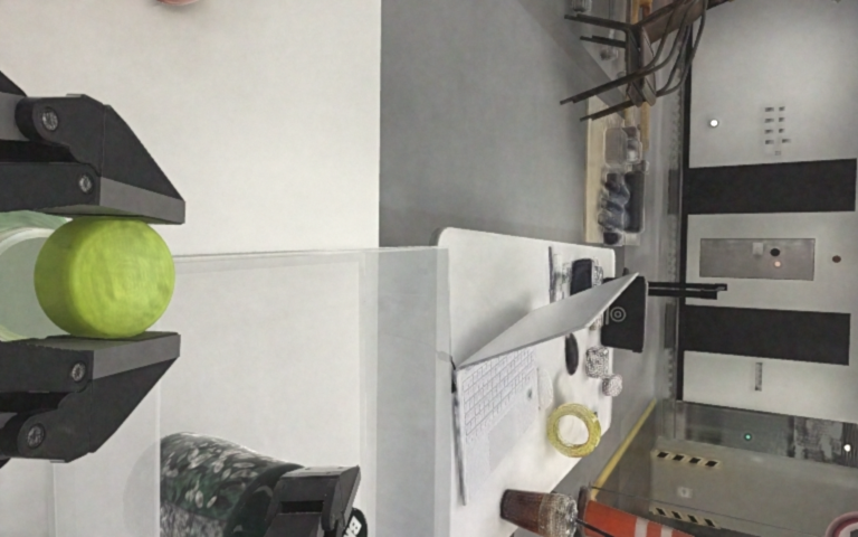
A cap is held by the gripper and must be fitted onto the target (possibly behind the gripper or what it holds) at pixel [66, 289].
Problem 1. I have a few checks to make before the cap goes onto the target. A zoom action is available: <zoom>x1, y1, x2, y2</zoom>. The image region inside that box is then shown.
<zoom>0, 190, 250, 440</zoom>
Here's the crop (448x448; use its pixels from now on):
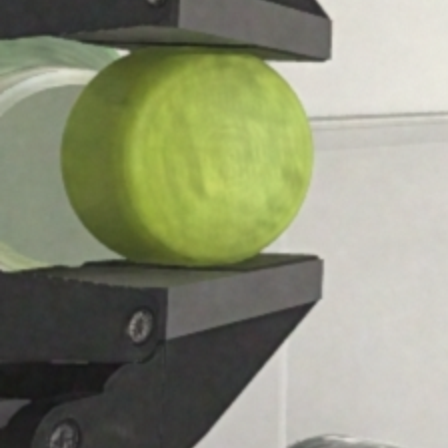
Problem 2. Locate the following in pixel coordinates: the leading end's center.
(173, 155)
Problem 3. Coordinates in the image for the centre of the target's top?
(118, 178)
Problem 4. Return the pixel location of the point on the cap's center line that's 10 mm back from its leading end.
(222, 156)
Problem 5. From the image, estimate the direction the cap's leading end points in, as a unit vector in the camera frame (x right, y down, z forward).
[-0.91, 0.00, 0.41]
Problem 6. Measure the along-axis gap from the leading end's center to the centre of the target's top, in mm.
4.0
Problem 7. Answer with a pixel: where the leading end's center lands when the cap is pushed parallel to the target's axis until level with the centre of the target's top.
(157, 154)
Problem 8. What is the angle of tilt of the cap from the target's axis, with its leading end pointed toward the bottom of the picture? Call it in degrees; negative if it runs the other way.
2
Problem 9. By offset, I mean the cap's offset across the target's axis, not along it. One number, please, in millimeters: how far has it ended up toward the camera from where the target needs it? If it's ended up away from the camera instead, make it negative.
-4.9 mm
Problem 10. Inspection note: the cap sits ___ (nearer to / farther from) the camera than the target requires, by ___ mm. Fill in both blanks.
Farther from, 4.9 mm
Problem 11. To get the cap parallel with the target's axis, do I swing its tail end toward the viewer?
Yes
